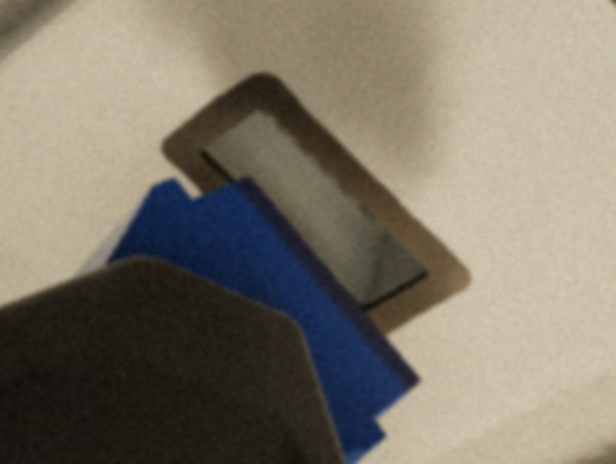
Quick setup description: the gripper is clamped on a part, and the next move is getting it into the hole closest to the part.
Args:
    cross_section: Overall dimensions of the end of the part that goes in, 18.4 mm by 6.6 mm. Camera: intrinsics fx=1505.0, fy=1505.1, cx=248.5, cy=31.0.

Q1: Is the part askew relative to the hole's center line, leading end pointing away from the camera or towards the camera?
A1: Away
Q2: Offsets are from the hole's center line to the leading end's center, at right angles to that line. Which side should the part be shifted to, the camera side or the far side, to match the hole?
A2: The far side, 2.3 mm.
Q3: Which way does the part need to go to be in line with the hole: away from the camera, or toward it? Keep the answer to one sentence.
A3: It needs to go away from the camera.
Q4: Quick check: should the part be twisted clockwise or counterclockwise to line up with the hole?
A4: clockwise
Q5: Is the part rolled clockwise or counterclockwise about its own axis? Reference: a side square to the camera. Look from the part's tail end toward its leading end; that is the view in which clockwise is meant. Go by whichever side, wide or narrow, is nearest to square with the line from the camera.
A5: Counterclockwise
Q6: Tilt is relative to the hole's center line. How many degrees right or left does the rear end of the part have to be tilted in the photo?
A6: 22° right.
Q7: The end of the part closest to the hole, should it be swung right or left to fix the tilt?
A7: It should be swung left.
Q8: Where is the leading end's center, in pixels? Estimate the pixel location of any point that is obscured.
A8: [305, 303]
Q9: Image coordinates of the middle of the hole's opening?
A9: [315, 213]
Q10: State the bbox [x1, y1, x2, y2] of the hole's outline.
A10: [196, 104, 432, 315]
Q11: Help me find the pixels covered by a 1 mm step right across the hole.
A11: 12.9
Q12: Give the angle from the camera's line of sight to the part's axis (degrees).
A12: 34°
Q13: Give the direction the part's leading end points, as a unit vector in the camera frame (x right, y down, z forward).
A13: [0.51, -0.13, 0.85]
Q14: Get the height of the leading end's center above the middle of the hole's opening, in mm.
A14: 12.7 mm
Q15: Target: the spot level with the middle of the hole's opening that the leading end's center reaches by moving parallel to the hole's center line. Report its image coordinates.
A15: [336, 195]
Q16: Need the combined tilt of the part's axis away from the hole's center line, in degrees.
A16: 27°
